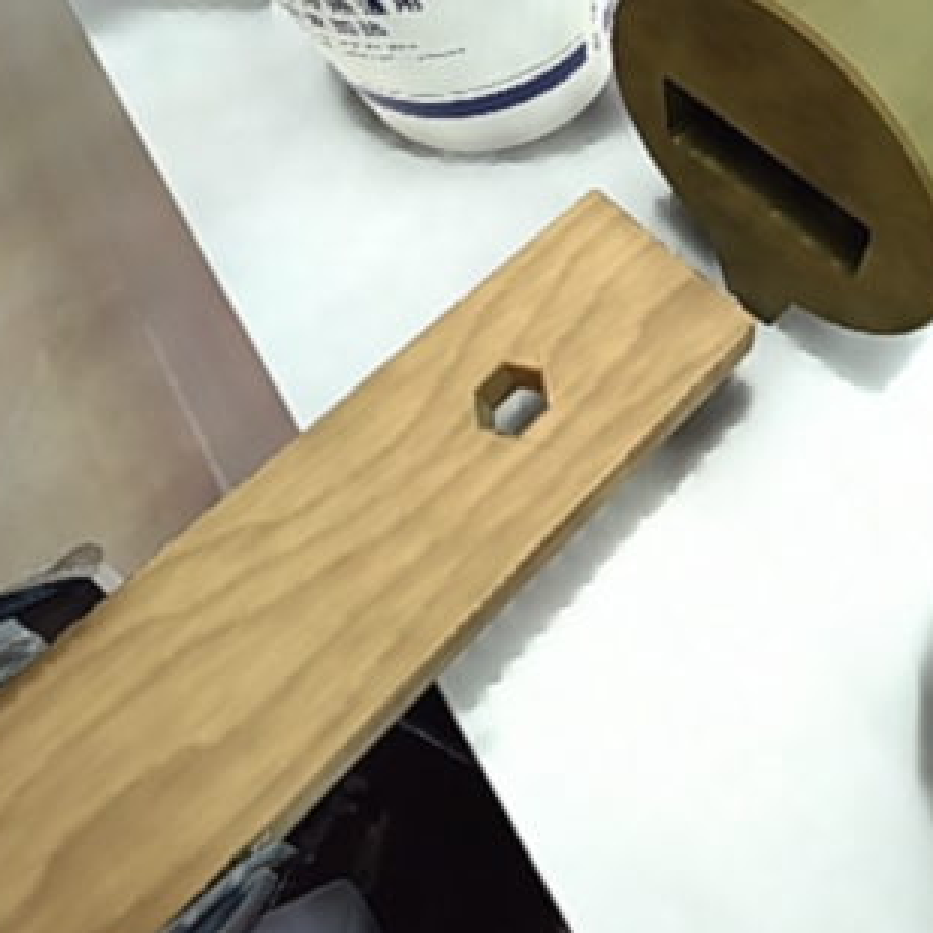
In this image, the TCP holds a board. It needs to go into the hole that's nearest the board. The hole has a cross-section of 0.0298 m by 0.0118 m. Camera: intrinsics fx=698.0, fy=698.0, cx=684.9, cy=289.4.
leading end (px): [674, 265]
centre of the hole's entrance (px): [758, 178]
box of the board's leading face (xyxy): [593, 184, 760, 348]
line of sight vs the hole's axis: 63.9°
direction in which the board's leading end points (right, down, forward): [0.69, -0.66, 0.31]
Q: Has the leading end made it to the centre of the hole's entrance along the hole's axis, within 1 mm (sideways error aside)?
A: no
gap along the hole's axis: 12.5 mm
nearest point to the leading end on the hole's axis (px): [680, 249]
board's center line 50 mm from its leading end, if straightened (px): [315, 596]
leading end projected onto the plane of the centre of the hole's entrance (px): [746, 198]
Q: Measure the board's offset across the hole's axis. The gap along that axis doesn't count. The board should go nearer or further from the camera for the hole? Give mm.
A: Nearer, 6.3 mm.
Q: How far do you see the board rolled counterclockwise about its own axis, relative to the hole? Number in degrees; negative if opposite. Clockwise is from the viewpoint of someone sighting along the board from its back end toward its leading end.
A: 1.0
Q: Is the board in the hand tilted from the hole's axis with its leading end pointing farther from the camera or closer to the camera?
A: farther
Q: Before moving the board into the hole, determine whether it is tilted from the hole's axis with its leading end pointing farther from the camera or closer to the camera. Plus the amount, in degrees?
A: farther, 2.5°
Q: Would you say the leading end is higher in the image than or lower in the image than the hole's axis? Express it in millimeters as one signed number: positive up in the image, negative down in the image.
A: -0.8
